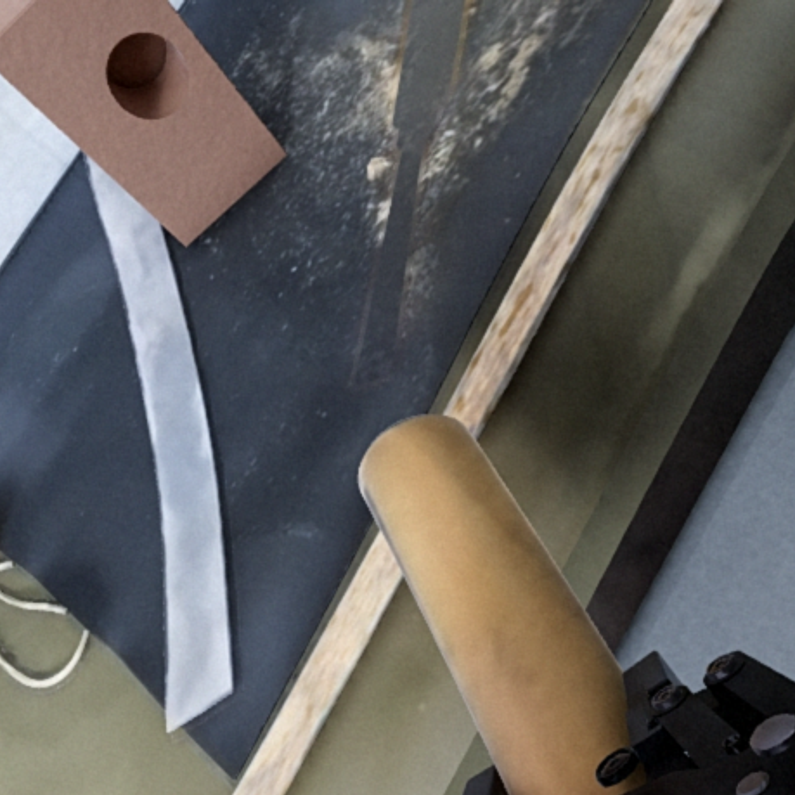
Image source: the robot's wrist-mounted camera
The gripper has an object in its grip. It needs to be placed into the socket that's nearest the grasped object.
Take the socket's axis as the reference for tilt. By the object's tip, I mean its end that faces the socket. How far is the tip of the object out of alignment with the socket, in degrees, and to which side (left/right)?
6 degrees, right
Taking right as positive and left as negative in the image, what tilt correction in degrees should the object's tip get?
-6°
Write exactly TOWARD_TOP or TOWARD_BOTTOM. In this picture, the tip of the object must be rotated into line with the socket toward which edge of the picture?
TOWARD_TOP
